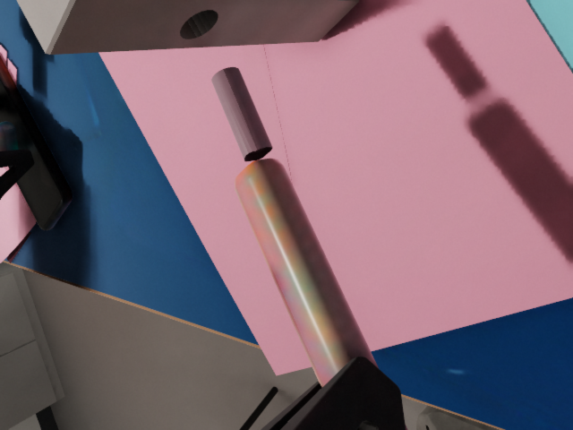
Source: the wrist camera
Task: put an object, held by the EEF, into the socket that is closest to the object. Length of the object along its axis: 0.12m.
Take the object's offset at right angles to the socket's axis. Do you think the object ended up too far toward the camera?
No
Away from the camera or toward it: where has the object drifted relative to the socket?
Away from it
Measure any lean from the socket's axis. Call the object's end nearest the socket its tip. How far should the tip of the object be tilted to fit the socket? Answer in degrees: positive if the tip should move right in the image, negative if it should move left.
-5°
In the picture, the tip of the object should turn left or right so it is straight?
left
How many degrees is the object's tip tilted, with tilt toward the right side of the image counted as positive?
5°
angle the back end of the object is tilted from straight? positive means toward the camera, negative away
+7°
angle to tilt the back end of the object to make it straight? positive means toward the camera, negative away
-7°
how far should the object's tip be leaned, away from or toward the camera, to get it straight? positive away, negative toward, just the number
-7°
